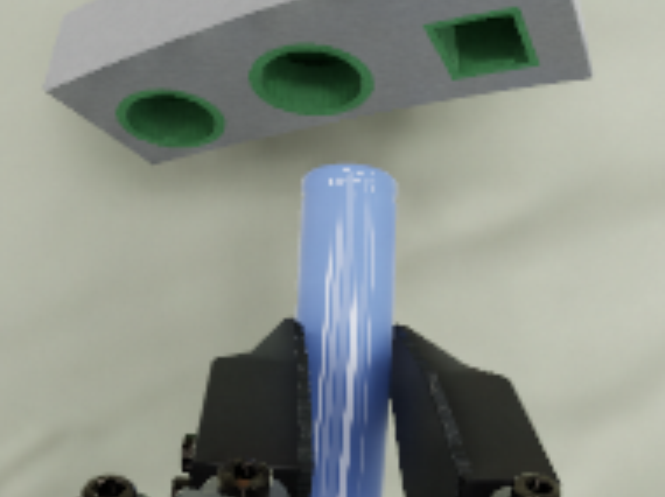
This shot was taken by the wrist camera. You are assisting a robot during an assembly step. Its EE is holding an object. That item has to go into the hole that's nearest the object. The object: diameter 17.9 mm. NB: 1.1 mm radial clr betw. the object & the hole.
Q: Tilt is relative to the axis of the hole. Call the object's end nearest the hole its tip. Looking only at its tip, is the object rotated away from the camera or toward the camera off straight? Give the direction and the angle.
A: Toward the camera, 10°
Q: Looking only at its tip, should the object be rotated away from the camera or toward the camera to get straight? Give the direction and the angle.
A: Away from the camera, 10°
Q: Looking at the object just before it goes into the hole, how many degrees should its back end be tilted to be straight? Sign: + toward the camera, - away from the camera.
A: +10°
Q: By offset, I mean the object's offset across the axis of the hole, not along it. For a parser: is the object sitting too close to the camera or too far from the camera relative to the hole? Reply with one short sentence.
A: It is too far from the camera.
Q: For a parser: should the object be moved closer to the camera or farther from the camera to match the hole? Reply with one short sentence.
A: It should be moved closer to the camera.
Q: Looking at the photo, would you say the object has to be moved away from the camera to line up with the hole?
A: No
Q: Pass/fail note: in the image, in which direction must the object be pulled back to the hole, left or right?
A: Left
